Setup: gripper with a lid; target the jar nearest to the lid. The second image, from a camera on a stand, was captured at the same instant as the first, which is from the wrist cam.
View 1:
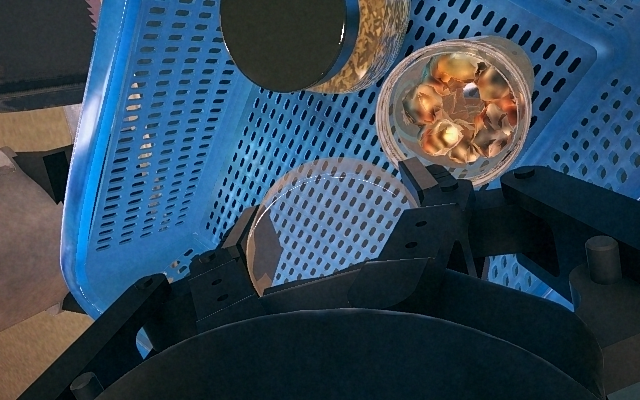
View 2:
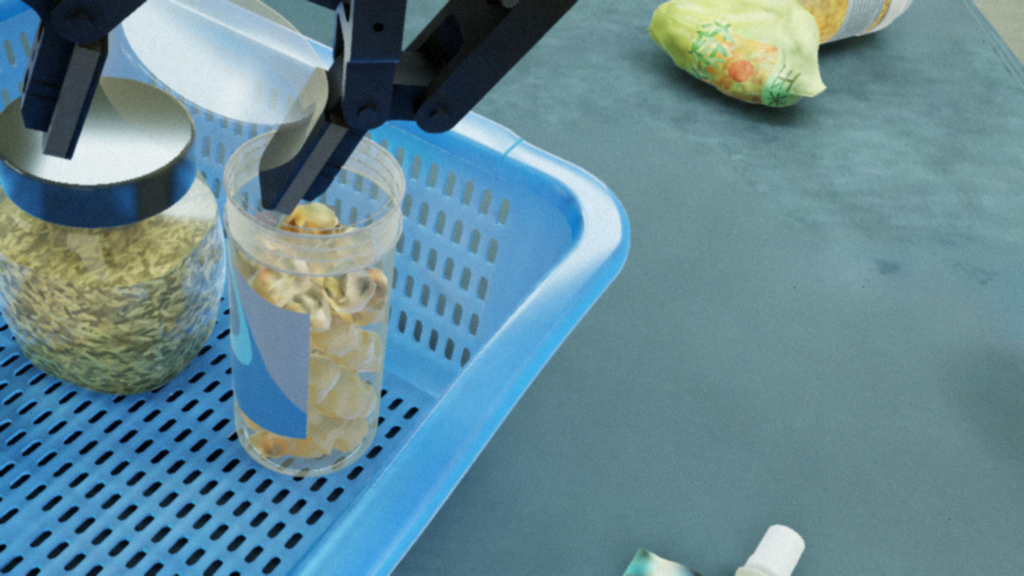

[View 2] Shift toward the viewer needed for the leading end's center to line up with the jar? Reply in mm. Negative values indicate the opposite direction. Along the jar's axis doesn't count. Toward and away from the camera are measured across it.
-25.5
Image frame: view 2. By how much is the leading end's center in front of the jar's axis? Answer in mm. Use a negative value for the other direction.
25.5
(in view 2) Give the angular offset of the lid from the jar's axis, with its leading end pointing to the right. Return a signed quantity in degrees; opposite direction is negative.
-22
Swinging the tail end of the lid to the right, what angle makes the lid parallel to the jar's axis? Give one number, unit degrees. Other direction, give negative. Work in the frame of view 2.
-22
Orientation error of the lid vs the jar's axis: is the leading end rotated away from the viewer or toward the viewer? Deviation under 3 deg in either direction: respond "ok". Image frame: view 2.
Away
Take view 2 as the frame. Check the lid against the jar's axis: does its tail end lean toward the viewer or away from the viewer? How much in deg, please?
5 deg toward
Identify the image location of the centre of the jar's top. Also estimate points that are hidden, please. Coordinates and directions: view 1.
[446, 120]
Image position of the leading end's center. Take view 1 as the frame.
[338, 238]
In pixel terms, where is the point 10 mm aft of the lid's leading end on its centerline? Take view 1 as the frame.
[338, 253]
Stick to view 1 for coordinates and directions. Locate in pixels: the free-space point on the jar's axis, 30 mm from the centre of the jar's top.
[428, 138]
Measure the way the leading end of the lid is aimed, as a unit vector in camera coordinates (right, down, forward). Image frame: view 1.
[0.03, -0.36, 0.93]
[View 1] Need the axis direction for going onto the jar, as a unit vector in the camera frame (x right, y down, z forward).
[0.42, -0.33, 0.85]
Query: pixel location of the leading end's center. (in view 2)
[206, 91]
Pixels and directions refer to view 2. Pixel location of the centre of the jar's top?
[315, 177]
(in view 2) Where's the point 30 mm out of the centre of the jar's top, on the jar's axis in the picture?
[318, 94]
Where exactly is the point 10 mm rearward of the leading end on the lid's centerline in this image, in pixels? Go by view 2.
[220, 62]
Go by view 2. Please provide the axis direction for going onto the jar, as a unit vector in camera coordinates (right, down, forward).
[-0.15, 0.73, 0.67]
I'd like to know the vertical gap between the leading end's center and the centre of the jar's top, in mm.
46.6
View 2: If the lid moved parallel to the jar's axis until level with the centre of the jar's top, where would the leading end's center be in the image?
[212, 231]
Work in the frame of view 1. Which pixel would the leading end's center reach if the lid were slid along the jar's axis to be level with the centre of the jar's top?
[382, 193]
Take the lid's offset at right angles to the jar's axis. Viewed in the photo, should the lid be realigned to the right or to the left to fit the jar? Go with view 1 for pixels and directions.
Right
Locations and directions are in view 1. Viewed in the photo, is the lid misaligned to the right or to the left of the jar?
Left
